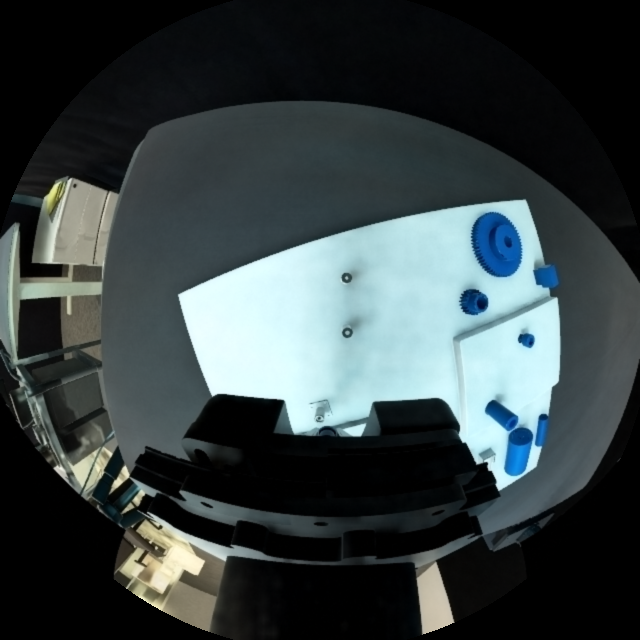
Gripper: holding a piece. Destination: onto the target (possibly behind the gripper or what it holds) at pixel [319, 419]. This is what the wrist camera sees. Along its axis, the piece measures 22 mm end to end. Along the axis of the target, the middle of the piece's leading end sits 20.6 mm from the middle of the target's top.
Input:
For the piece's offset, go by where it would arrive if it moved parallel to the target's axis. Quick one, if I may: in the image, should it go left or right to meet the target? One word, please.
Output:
left

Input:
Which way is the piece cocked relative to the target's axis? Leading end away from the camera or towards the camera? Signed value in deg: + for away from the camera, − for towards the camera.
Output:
7

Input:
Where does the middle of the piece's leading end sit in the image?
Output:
[327, 433]

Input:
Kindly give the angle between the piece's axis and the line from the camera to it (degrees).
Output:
27°

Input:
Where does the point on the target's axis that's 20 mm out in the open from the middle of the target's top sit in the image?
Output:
[317, 432]

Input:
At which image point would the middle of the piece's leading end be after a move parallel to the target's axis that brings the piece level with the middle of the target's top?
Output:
[328, 420]

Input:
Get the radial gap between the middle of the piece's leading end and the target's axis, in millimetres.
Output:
7.3 mm
